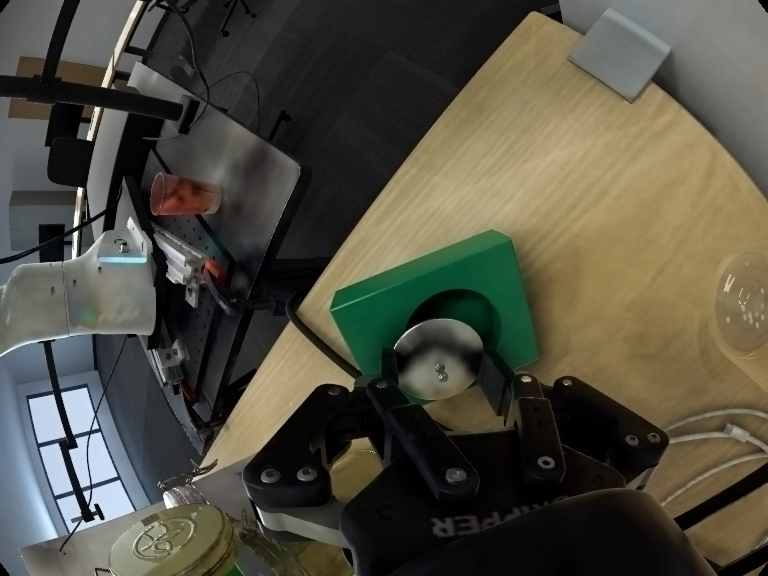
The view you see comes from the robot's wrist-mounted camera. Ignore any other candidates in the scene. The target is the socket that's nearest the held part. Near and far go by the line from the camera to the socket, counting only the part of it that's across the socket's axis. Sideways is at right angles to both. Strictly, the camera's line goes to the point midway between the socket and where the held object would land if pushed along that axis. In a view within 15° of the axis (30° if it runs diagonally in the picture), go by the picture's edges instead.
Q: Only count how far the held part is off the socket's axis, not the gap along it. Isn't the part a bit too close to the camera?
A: No
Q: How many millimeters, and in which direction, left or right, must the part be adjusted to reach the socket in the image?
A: 13.1 mm, right
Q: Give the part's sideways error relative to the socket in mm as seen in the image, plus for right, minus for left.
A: -13.1 mm
